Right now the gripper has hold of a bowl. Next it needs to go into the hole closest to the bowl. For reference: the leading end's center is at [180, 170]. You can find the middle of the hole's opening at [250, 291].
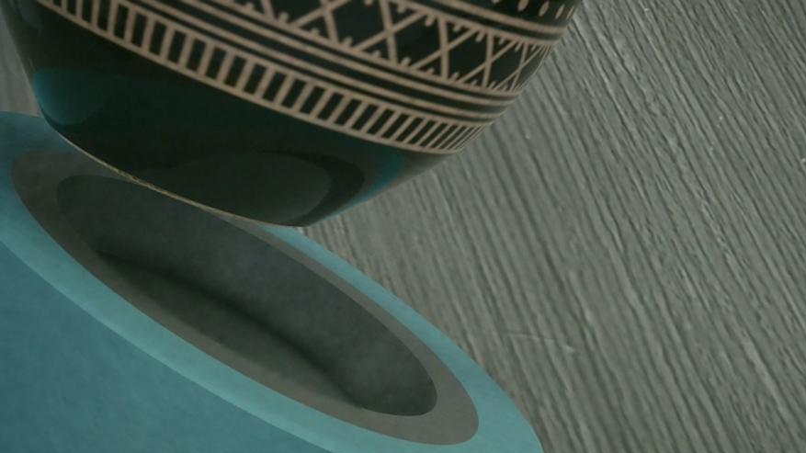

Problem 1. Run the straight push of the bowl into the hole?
No. Tilt the bowl's rear end 8 degrees right, pivoting on its leading end. Shift the bowl 22.9 mm right and 4.9 mm to the far side. Then guide it straight in.
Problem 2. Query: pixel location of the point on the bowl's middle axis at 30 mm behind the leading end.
[239, 23]
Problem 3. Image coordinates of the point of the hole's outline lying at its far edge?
[272, 245]
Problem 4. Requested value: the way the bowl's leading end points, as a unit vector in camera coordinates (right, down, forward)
[-0.39, 0.90, 0.19]
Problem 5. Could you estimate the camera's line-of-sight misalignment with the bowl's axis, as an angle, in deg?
79 degrees
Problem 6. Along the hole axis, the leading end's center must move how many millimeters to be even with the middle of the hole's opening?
14.7 mm
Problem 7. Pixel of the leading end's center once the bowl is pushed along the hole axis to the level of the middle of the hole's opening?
[141, 236]
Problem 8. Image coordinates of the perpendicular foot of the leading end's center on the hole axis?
[288, 227]
